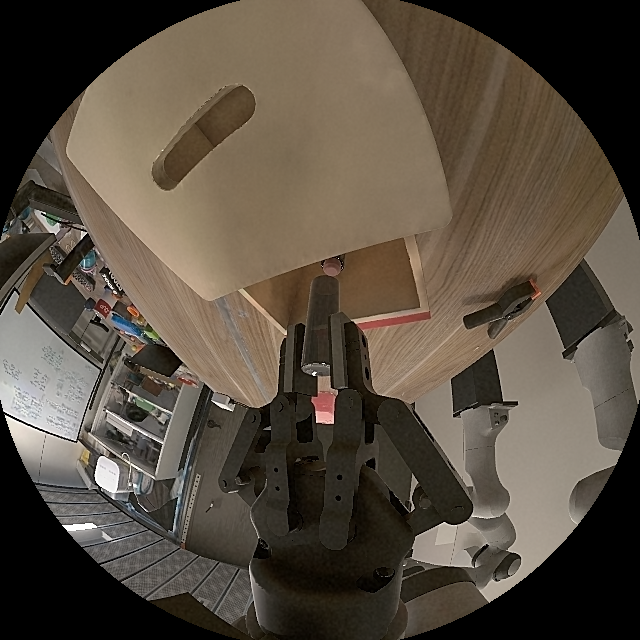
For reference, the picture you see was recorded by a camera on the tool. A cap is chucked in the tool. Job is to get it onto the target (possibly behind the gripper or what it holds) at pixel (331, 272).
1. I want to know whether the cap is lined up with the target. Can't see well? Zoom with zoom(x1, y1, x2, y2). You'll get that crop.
zoom(280, 250, 380, 350)
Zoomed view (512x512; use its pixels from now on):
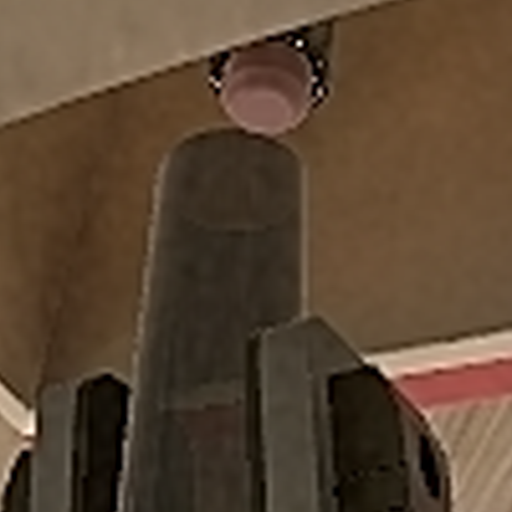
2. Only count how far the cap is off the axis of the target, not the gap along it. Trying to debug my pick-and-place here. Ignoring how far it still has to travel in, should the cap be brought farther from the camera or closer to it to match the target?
Closer
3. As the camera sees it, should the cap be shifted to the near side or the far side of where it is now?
the near side
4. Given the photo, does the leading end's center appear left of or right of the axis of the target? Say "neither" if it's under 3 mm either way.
neither
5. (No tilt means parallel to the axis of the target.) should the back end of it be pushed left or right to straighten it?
left
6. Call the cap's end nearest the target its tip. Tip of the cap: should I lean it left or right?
Right.
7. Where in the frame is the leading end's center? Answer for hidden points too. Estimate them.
[233, 183]
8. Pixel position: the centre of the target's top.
[262, 112]
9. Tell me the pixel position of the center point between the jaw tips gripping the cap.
[215, 445]
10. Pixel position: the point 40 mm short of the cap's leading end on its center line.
[212, 468]
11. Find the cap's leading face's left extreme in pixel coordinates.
[158, 174]
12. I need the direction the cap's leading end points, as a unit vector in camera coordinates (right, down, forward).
[0.07, -0.82, 0.57]
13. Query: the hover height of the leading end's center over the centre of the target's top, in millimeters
9.8 mm
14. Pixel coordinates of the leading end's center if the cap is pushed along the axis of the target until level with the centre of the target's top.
[243, 129]
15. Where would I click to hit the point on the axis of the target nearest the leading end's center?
[253, 166]
